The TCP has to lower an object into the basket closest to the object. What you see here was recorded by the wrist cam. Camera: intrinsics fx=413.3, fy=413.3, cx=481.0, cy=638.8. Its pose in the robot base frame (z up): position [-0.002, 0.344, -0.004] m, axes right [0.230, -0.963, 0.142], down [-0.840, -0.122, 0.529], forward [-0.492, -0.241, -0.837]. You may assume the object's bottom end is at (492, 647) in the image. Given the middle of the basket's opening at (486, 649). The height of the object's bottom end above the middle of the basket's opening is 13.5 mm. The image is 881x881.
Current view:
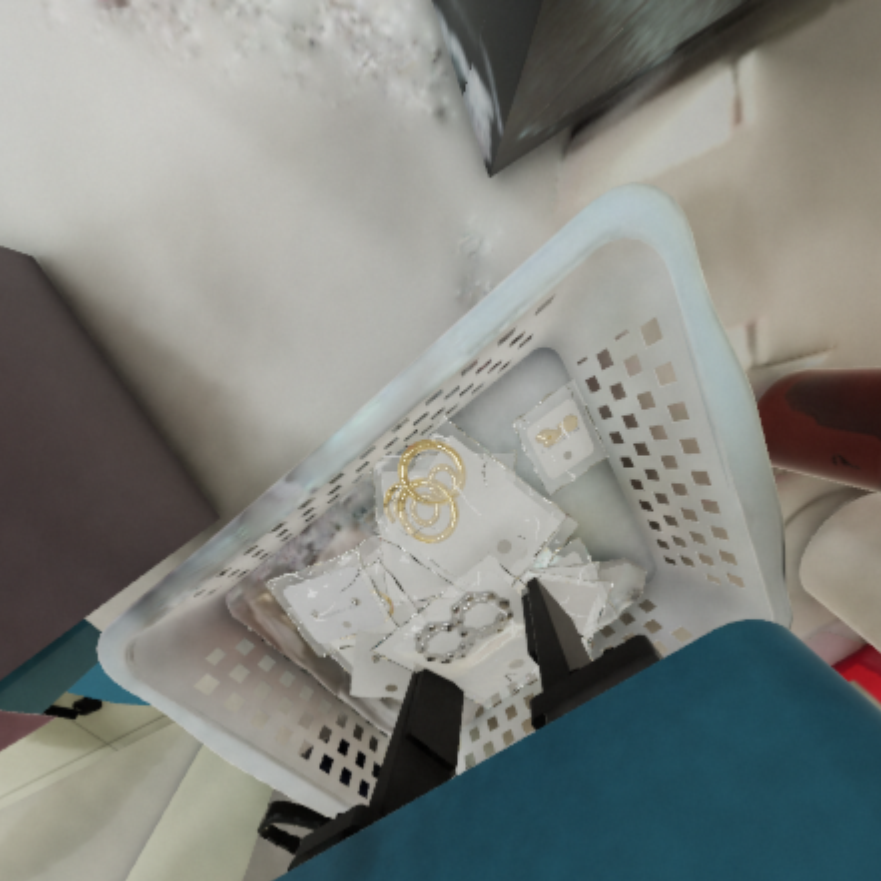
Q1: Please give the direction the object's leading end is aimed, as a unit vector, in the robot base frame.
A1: [0.25, 0.12, -0.96]

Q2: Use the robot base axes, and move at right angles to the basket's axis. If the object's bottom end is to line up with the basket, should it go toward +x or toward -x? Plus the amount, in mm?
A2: 9.6 mm -x

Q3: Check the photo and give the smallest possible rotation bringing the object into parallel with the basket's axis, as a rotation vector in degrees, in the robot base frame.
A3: [-7, 14, 0]

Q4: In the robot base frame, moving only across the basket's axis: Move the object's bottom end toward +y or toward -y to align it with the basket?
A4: -y

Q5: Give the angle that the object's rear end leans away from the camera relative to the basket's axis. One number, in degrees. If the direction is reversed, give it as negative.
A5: 16

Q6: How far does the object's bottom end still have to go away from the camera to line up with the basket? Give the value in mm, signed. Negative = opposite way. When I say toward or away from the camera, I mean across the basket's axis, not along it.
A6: 9.5

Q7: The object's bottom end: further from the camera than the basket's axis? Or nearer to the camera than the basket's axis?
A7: nearer
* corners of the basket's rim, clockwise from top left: (108, 660), (651, 202), (781, 640), (413, 847)
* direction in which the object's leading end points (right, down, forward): [-0.20, -0.73, 0.65]
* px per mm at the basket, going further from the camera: 1.9
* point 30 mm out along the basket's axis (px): (498, 693)
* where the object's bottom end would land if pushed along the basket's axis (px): (486, 629)
